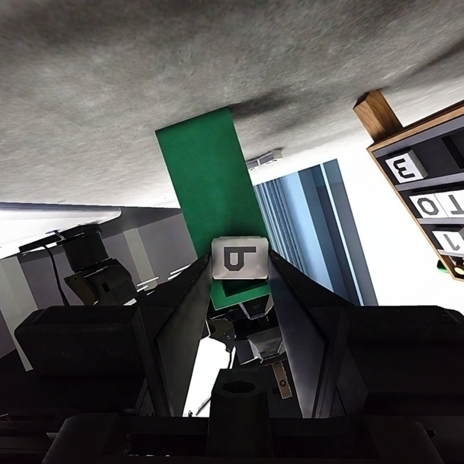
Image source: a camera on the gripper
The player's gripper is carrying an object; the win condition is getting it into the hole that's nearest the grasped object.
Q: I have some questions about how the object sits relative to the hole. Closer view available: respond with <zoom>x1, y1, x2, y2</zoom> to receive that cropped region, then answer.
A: <zoom>160, 200, 320, 360</zoom>
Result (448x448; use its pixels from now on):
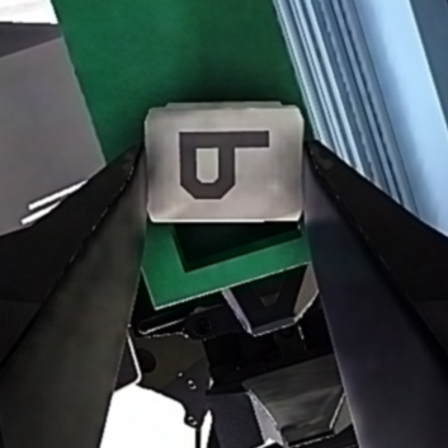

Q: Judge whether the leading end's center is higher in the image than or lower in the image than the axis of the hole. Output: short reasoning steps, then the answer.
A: Leading end at [224, 154], hole at [225, 200]
Gap along the axis ≈ 3.8 mm
Pushed straight in, it lands at [224, 151]
Its miss has a component of 48.5 px toward the top of the picture
Scale that way ≈ 4.66 px/mm
Offset = 48.5 / 4.66 = 10.4 mm
=> higher

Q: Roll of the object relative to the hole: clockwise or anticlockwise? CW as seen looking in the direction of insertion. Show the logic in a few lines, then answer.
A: Across its leading end, its midline runs from [168, 155] to [280, 154]
Matched to the hole, that would run from [171, 171] to [278, 138]
So it's rolled about 17° clockwise
=> clockwise
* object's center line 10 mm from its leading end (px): [224, 164]
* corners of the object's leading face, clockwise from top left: [167, 102], [280, 101], [281, 206], [169, 207]
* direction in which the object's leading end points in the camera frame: [0.03, -0.09, 1.00]
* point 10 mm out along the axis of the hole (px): [225, 212]
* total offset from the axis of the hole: 10.4 mm
